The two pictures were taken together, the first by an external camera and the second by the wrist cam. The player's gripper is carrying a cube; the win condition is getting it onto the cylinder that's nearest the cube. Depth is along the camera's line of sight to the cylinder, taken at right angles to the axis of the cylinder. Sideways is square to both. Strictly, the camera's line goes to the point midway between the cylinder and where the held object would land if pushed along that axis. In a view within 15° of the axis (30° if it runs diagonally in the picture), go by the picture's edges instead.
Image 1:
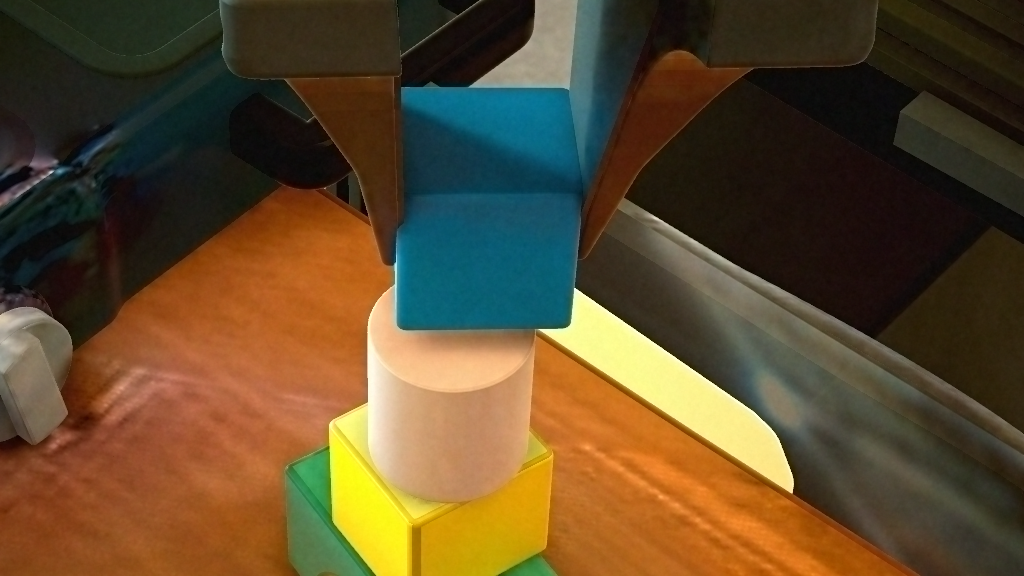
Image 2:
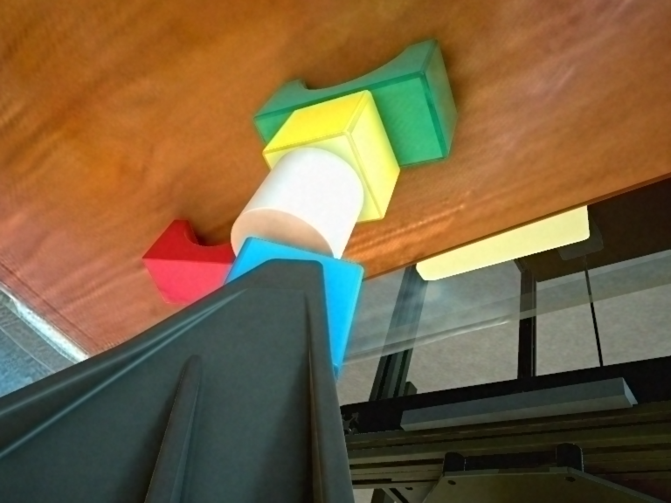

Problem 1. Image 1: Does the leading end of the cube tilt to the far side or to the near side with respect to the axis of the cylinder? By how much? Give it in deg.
Near side, 5°
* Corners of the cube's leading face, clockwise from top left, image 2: (245, 234), (365, 264), (345, 338), (243, 311)
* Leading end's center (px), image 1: (480, 273)
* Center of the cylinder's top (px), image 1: (451, 327)
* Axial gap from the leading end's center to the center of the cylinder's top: 5.5 mm
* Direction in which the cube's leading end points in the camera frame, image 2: [0.20, -0.66, 0.72]
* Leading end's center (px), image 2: (299, 290)
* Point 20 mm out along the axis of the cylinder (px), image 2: (250, 309)
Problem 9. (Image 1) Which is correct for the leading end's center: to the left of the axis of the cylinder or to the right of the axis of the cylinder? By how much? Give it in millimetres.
Right, 4.4 mm
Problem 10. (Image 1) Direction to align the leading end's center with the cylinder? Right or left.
Left
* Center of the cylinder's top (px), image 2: (281, 253)
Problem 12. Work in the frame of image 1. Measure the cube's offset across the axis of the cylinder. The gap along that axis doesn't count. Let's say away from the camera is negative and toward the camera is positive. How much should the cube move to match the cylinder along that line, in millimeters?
+7.6 mm
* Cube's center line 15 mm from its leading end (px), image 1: (482, 205)
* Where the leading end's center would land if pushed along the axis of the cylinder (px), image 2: (306, 275)
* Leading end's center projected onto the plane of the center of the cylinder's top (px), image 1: (479, 296)
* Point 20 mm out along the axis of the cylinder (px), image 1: (454, 243)
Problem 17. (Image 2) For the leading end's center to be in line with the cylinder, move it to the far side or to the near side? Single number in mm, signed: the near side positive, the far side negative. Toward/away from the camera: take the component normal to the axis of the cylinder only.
3.1
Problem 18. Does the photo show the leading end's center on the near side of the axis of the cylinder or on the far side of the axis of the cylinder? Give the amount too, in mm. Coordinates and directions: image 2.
Far side, 3.1 mm
